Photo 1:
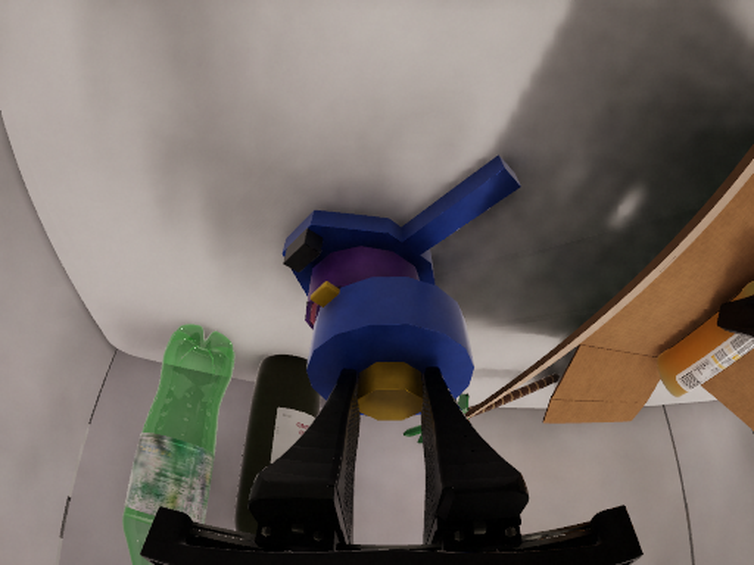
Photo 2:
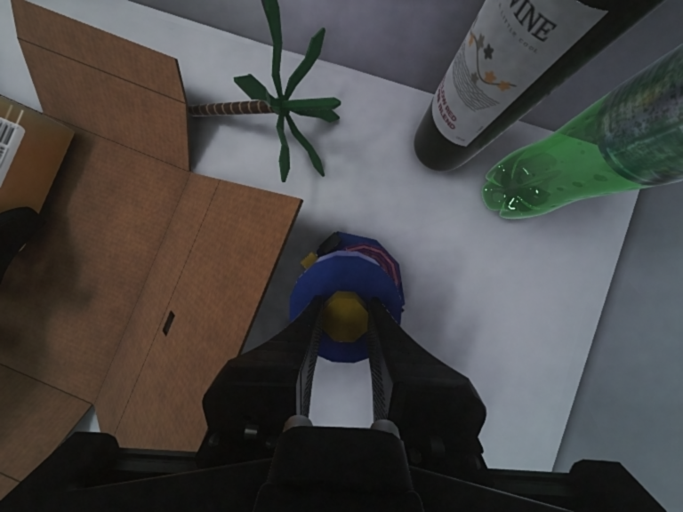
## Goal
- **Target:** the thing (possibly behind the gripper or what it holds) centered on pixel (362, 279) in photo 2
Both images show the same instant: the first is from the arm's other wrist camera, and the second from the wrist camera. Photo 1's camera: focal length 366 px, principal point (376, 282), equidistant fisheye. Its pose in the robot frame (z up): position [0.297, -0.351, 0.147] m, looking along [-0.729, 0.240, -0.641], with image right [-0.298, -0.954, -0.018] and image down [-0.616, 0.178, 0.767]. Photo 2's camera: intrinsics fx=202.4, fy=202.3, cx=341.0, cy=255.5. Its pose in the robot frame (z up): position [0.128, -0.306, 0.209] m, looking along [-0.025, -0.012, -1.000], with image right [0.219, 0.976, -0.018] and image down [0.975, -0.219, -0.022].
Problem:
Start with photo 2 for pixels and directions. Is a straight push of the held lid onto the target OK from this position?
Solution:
No. Tilt the held lid's back end 9 degrees toward the top of the picture, pivoting on its leading end. Move the held lid 15 mm to the right and 12 mm toward the top of the picture. Then push it straight on.
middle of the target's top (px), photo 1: (363, 320)
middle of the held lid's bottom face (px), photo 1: (390, 333)
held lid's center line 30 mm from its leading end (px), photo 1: (390, 386)
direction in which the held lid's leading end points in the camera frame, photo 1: [0.02, -0.66, 0.75]
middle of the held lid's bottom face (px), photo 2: (345, 297)
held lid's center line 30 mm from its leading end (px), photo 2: (345, 313)
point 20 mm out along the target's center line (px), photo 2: (365, 282)
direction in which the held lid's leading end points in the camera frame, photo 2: [0.03, -0.14, 0.99]
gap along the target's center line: 15 mm
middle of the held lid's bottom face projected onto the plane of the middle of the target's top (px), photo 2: (345, 293)
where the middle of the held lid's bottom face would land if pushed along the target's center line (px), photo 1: (390, 307)
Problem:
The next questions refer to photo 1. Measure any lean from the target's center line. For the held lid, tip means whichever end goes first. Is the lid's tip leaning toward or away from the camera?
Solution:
It's leaning away from the camera.
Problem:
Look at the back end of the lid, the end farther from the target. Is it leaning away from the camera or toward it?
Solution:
Toward it
